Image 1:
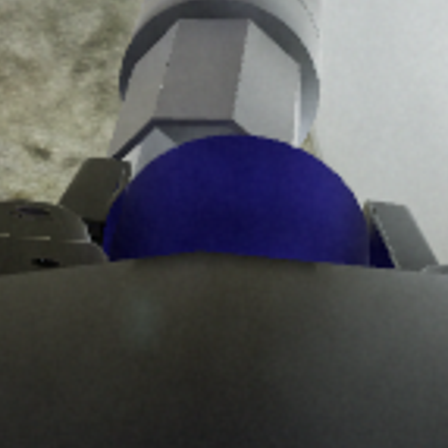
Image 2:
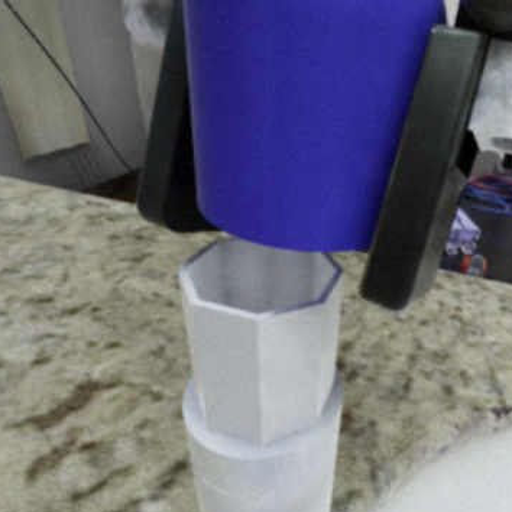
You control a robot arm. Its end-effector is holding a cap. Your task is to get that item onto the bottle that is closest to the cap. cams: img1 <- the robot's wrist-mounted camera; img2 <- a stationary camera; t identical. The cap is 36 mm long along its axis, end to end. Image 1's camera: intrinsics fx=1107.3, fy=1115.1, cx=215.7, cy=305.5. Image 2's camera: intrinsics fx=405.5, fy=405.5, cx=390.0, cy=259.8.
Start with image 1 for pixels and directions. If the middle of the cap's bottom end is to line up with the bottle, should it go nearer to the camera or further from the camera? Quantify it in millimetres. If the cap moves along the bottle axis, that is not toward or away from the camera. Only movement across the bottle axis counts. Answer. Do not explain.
4 mm further
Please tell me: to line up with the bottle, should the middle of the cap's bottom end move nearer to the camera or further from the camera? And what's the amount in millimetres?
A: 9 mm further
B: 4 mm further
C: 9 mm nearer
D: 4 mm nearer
B
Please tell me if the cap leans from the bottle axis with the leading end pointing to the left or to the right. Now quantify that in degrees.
0°
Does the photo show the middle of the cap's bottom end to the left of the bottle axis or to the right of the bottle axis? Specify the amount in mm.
7 mm right
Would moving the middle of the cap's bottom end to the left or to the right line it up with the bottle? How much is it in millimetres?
7 mm left
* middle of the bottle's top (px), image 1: (197, 201)
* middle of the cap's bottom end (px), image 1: (239, 247)
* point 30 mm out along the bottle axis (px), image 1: (174, 330)
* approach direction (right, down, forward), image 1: [0.09, -0.63, 0.77]
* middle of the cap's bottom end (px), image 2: (310, 201)
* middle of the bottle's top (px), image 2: (264, 268)
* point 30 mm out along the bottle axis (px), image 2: (262, 105)
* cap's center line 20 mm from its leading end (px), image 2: (317, 79)
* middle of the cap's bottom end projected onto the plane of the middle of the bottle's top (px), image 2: (306, 271)
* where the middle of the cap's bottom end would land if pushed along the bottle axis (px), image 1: (247, 188)
